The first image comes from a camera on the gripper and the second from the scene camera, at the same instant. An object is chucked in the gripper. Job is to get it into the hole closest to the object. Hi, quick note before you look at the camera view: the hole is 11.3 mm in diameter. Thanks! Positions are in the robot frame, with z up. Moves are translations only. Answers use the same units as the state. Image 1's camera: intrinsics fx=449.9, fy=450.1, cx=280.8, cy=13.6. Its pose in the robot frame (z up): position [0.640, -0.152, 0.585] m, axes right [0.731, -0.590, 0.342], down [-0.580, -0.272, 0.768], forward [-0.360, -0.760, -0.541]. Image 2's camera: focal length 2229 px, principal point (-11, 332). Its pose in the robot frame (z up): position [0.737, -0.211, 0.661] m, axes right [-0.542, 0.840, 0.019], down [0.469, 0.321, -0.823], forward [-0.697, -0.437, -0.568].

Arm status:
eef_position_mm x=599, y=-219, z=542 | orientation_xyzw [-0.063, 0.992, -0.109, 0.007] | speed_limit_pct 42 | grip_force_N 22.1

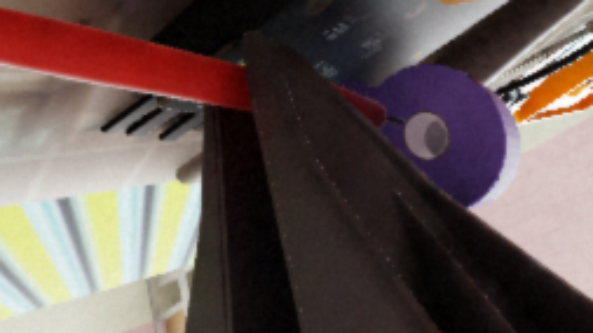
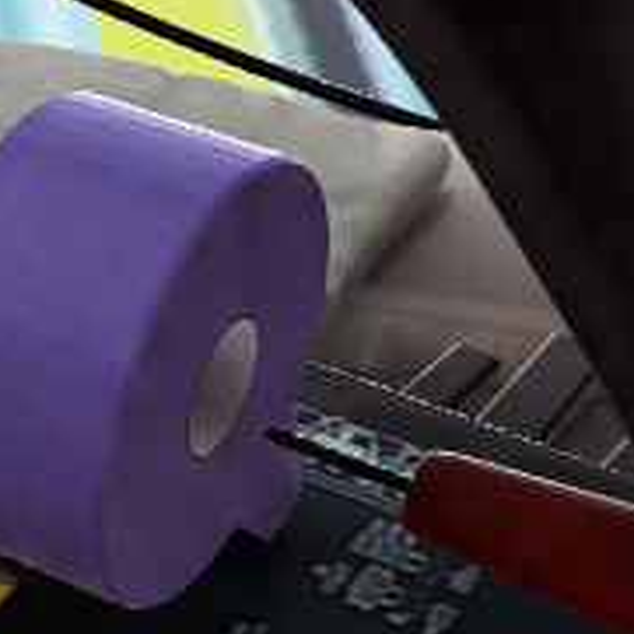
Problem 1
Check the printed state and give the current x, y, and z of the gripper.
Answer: x=599, y=-219, z=542
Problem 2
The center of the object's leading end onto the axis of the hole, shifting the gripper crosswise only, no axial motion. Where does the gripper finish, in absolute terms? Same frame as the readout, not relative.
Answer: x=602, y=-219, z=547
